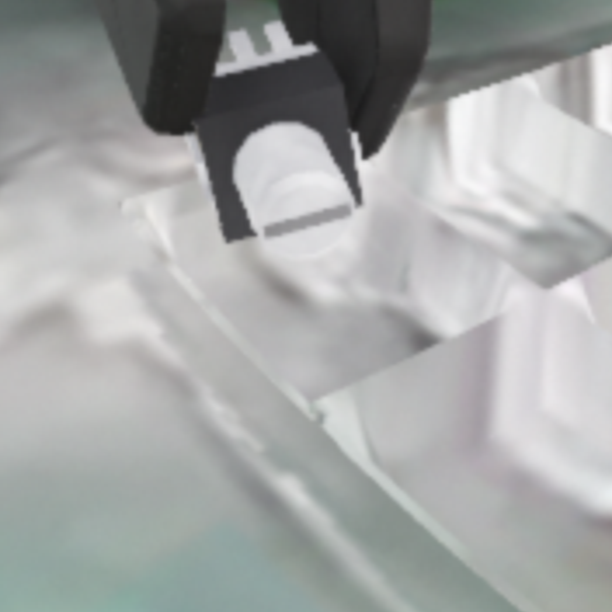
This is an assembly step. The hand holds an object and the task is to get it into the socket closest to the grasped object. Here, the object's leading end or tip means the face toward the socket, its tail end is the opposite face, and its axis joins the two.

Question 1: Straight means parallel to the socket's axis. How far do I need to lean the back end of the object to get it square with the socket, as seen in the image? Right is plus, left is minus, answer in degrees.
10°
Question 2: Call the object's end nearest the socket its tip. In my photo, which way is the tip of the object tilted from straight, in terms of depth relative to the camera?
Away from the camera
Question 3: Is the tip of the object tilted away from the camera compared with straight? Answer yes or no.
yes
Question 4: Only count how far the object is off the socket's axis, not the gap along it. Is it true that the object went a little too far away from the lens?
Yes
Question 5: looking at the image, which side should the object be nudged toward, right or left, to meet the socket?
right
